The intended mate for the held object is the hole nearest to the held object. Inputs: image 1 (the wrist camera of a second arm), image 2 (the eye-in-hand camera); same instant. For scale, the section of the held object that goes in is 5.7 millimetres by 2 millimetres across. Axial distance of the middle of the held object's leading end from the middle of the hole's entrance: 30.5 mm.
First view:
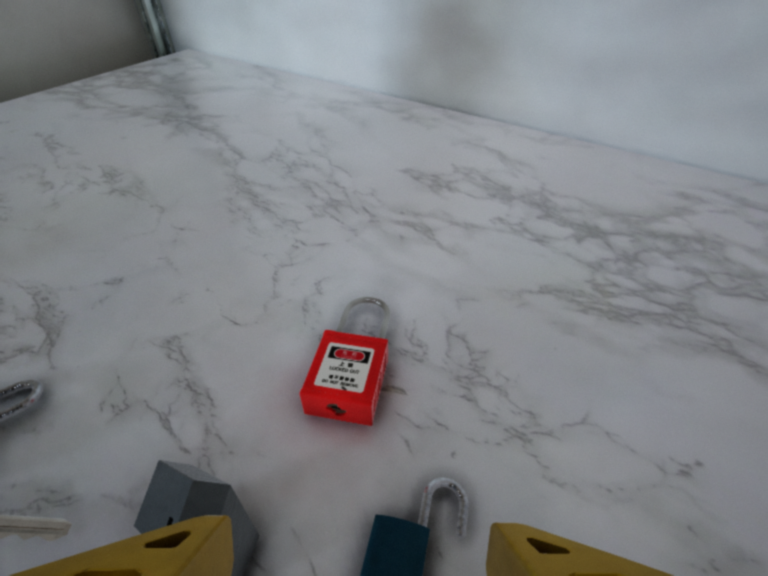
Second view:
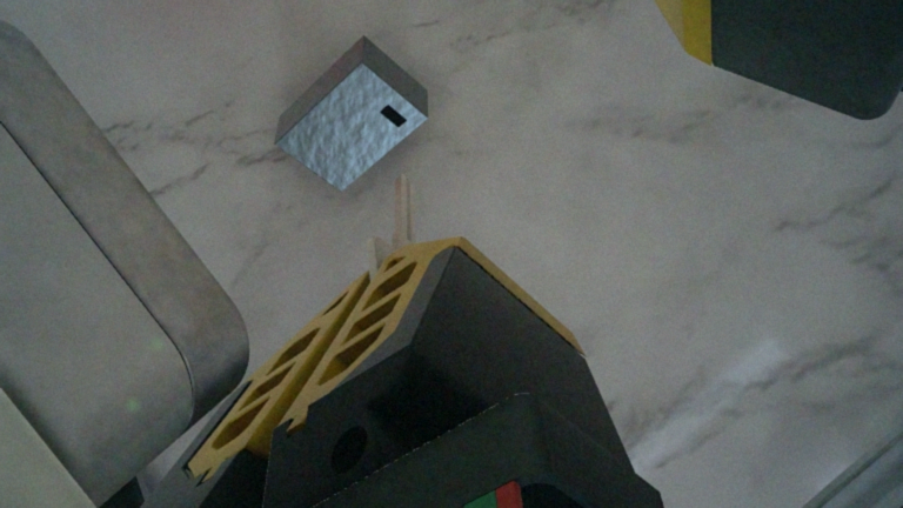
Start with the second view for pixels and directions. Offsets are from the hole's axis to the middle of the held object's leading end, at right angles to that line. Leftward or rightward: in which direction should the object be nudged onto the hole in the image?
Leftward

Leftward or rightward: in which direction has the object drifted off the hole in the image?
Rightward

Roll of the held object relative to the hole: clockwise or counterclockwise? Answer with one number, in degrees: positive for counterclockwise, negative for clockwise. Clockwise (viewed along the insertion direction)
-8.9

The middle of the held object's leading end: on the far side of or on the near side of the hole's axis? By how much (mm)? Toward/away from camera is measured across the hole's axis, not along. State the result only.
near side, 3 mm

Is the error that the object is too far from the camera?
No

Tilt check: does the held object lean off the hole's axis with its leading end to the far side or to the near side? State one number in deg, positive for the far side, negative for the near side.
+0.8
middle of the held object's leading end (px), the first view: (69, 529)
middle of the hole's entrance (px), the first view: (167, 529)
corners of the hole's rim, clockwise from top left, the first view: (169, 516), (173, 519), (165, 542), (161, 539)
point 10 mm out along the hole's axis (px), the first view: (137, 527)
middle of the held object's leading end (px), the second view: (403, 177)
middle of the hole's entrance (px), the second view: (393, 116)
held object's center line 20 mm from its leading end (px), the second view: (404, 231)
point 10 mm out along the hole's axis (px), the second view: (392, 137)
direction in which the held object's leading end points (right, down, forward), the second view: [-0.06, -0.68, 0.74]
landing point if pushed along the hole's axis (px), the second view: (404, 108)
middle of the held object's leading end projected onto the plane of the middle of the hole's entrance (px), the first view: (171, 534)

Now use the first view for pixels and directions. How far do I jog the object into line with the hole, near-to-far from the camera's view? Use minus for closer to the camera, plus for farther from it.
+4 mm
